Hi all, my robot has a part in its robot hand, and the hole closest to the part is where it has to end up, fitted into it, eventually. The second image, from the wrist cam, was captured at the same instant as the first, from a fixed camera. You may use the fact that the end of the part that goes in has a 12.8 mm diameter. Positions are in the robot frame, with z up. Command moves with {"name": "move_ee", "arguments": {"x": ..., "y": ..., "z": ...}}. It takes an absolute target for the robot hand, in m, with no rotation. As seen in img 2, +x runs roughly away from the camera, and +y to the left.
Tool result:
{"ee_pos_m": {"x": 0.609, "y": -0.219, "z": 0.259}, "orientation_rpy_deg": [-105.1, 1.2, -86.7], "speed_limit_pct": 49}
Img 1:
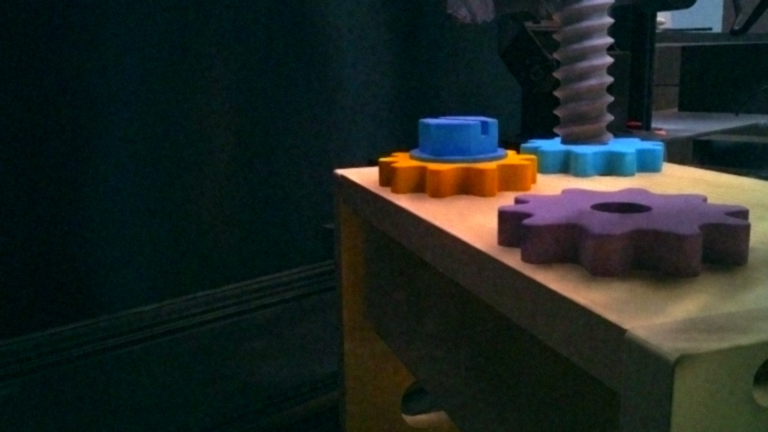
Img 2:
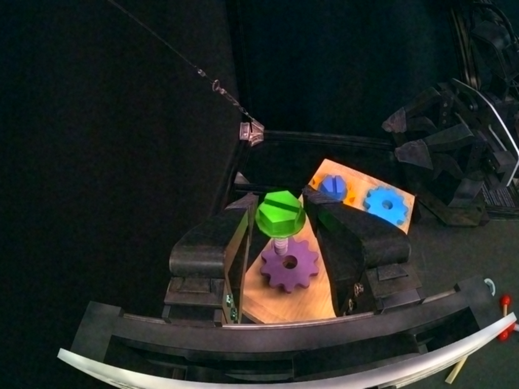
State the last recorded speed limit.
49%

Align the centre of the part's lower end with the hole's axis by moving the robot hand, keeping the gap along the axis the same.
{"name": "move_ee", "arguments": {"x": 0.604, "y": -0.227, "z": 0.259}}
